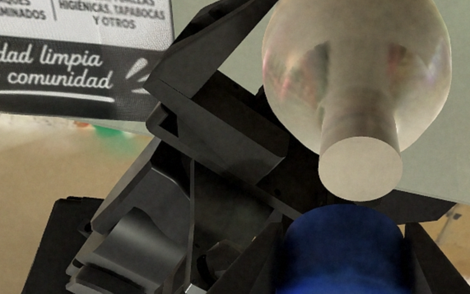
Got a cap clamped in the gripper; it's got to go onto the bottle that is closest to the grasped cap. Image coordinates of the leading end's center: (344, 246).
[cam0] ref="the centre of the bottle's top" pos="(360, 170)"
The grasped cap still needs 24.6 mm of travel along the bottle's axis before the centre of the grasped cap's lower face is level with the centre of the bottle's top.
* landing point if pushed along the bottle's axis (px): (344, 170)
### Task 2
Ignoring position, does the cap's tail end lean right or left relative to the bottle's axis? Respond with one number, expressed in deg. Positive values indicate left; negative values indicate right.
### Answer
0
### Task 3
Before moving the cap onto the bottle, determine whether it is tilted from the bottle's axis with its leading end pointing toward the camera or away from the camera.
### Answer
toward
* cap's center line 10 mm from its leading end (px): (343, 289)
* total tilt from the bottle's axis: 2°
